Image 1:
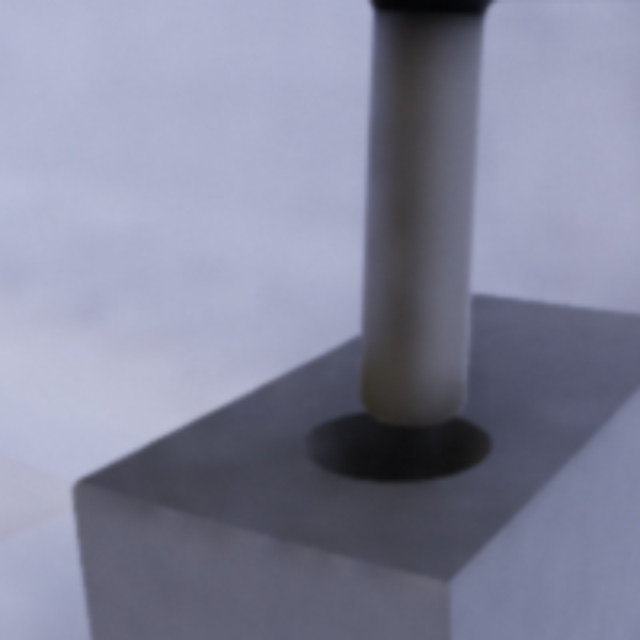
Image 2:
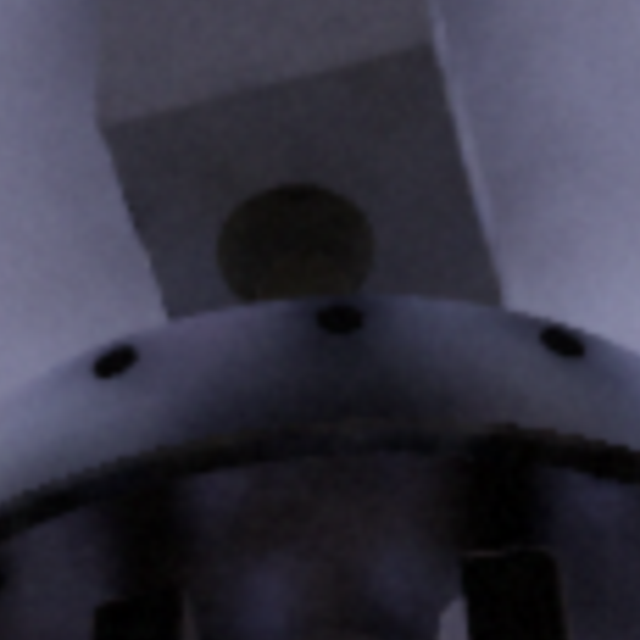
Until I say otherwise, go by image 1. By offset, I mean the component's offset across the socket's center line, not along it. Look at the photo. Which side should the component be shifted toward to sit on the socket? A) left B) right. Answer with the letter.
A

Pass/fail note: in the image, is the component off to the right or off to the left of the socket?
Off to the right

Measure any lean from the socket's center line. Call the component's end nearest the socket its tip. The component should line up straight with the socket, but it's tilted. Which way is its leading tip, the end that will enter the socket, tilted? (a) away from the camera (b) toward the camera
b

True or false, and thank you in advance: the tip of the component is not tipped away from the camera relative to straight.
True

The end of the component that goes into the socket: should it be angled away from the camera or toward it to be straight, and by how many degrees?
Away from the camera, 3°

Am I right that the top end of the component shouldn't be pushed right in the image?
Yes

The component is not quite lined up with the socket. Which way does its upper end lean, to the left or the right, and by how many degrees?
To the right, 2°

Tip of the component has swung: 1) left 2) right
1

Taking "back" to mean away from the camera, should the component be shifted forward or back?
forward

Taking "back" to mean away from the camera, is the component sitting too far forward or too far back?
too far back

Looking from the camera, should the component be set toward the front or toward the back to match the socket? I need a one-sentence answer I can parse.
It should be set toward the front.
